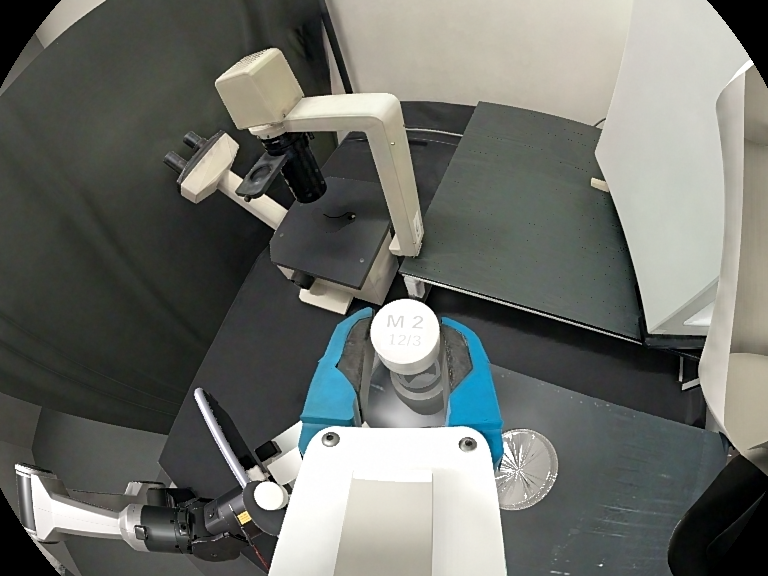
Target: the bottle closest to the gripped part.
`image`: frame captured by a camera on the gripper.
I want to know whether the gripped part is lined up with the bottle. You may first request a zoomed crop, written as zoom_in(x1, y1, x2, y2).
zoom_in(330, 290, 480, 440)
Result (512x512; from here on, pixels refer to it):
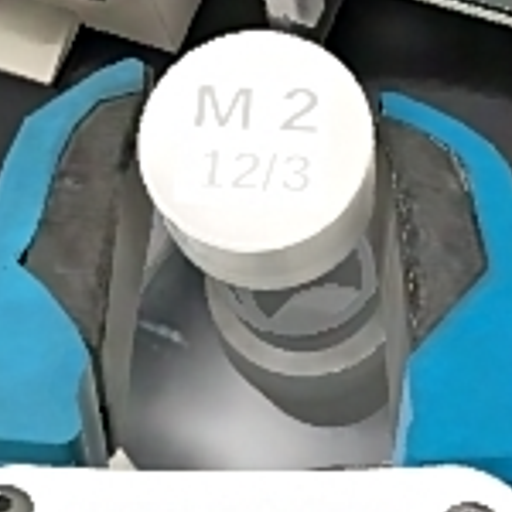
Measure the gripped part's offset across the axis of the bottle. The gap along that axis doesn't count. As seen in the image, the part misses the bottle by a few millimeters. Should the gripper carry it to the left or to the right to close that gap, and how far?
To the right, 1.1 mm
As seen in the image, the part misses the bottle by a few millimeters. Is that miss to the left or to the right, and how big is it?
To the left, 1.1 mm
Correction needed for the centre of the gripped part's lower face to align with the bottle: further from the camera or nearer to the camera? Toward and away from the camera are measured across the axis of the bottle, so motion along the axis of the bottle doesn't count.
Nearer
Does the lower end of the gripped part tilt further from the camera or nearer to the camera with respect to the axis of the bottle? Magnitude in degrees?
0.3 degrees further
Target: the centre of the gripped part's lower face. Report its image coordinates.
(268, 183)
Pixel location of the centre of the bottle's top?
(296, 248)
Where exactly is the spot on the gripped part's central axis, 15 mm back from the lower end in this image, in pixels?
(260, 158)
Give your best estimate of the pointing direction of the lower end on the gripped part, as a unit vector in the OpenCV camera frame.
[0.17, 0.46, 0.87]
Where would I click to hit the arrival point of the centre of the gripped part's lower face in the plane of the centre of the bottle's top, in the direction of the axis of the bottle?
(273, 197)
